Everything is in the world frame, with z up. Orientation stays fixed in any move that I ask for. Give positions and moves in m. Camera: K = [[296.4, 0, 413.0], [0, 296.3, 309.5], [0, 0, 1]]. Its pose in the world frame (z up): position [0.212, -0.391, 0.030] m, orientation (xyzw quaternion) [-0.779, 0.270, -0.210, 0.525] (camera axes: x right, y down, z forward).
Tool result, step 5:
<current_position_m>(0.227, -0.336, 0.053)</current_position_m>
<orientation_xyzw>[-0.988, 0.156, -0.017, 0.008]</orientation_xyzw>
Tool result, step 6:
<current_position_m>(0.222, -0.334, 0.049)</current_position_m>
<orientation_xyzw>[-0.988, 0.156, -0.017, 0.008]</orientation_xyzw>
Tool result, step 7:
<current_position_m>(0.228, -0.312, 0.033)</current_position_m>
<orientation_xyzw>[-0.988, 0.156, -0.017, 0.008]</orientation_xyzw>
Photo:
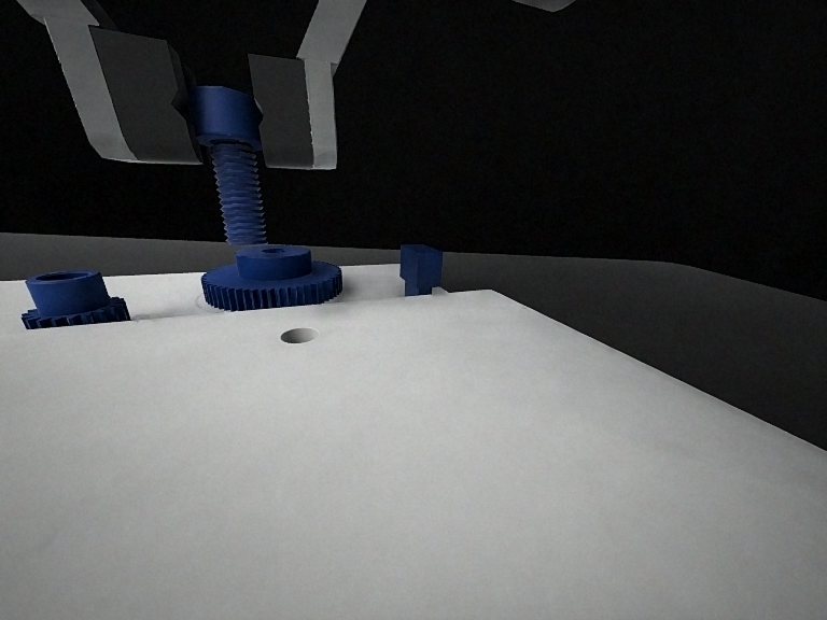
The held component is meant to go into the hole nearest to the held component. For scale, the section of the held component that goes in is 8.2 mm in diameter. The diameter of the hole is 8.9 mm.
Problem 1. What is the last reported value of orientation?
[-0.988, 0.156, -0.017, 0.008]

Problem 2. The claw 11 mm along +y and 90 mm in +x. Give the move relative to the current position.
(0.090, 0.011, 0.000)

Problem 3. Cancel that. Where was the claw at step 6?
(0.222, -0.334, 0.049)
